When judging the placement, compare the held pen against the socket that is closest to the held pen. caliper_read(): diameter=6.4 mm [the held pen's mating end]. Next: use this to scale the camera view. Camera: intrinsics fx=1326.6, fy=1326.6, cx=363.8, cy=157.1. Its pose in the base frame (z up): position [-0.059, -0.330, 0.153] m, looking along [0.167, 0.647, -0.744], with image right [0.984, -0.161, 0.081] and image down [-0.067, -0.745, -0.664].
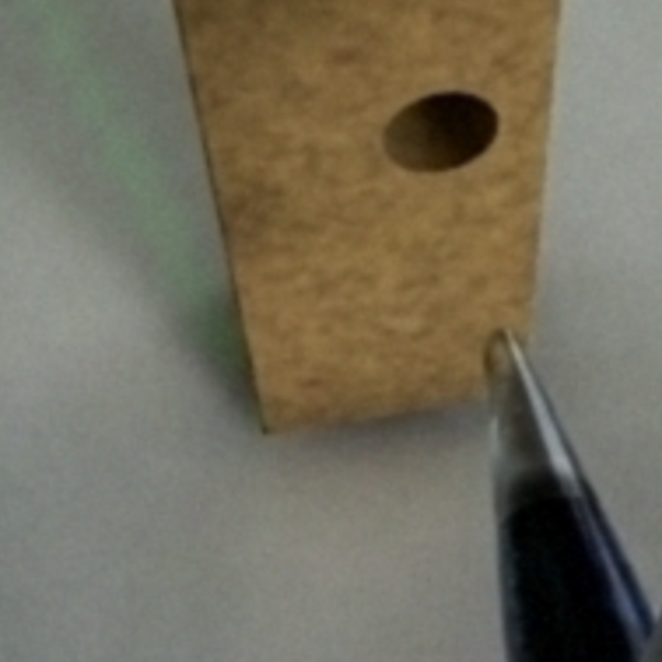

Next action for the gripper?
Tilt the held pen's tail end 7° away from the viewer, pivoting on its leading end. Move the held pen 2.5 mm away from the viewer. Then slide it straight in.
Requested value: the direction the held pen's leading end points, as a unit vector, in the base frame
[0.04, 0.99, -0.11]
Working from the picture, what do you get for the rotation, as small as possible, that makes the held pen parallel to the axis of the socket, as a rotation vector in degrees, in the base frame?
[6, 0, 2]
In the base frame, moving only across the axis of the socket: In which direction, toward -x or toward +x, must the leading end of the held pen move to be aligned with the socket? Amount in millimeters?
0.5 mm +x
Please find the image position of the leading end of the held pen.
[498, 335]
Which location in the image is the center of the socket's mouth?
[440, 133]
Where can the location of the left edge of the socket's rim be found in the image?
[383, 149]
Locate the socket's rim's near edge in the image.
[430, 95]
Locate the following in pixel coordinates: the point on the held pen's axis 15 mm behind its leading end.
[538, 484]
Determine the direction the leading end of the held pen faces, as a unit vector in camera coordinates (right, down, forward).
[-0.13, -0.67, 0.73]
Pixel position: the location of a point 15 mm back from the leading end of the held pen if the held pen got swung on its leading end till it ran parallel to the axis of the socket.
[542, 495]
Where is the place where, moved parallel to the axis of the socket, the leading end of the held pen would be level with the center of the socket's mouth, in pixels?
[439, 116]
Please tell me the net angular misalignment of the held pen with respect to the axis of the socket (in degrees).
7
